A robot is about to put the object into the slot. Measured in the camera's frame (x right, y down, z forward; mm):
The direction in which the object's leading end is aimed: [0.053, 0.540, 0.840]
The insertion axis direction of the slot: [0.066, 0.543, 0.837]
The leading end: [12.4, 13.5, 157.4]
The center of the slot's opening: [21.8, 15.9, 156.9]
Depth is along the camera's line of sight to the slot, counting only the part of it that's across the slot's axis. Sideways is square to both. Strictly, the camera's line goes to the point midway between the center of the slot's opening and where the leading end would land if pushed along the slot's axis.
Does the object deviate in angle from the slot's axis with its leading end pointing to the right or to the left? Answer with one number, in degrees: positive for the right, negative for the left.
-1

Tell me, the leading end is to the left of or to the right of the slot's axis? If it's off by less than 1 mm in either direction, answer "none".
left

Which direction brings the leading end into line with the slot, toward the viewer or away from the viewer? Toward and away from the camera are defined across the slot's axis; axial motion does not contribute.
toward

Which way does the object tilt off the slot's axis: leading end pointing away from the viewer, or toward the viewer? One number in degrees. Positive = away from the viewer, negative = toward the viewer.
0
